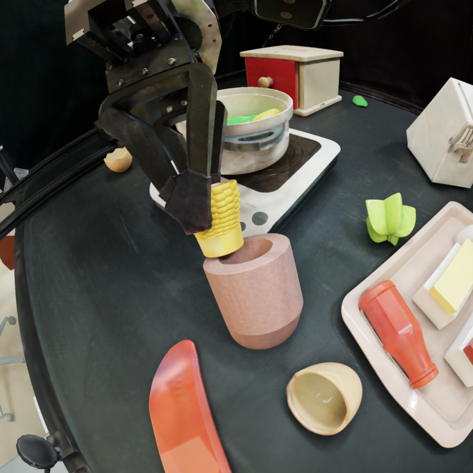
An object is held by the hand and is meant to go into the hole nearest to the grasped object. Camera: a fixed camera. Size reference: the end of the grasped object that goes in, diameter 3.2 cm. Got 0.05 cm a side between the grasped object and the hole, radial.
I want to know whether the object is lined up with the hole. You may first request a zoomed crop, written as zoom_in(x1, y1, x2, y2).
zoom_in(160, 170, 290, 300)
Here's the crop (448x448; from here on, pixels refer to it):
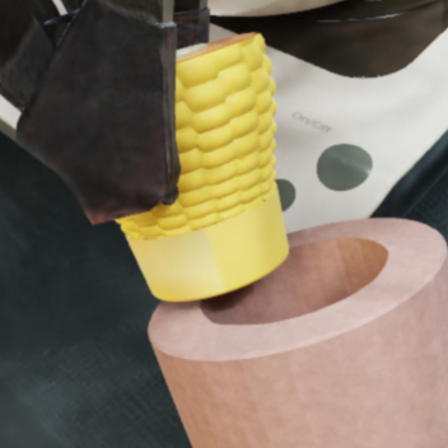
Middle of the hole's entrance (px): (293, 278)
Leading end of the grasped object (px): (220, 271)
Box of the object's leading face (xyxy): [152, 242, 290, 303]
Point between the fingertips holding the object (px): (163, 182)
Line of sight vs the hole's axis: 70 degrees
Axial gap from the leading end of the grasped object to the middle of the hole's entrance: 1.2 mm
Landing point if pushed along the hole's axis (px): (222, 277)
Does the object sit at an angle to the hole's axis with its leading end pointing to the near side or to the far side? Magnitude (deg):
0 degrees
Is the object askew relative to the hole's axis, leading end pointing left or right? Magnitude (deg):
1 degree left
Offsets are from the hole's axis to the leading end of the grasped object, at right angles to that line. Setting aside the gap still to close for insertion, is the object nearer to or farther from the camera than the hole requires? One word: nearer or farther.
farther
